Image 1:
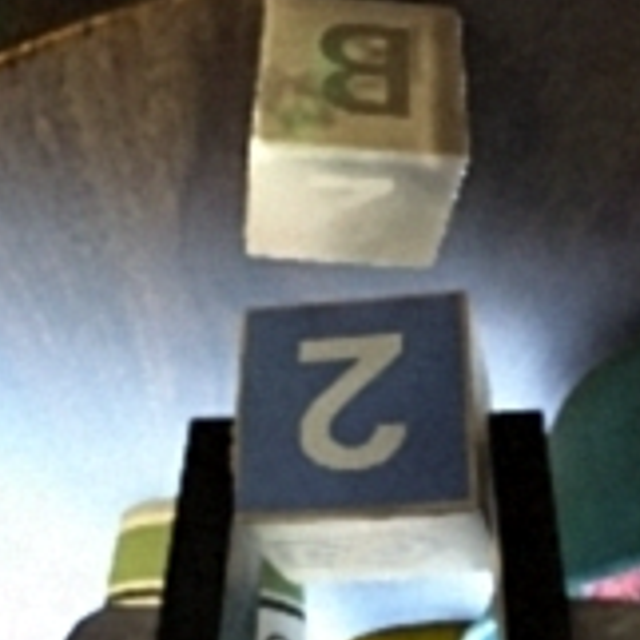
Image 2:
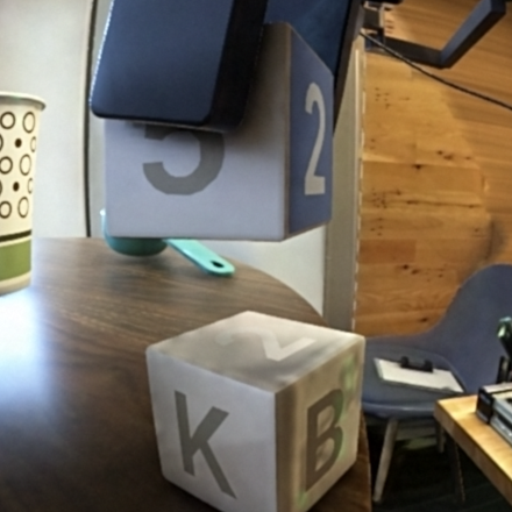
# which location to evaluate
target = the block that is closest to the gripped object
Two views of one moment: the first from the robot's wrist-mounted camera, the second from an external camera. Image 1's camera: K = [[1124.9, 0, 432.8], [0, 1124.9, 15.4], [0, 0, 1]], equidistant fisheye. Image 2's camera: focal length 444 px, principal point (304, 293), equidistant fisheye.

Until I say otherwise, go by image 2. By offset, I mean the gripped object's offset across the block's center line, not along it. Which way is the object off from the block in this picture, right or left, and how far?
Left, 5 mm

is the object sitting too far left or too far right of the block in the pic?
too far left
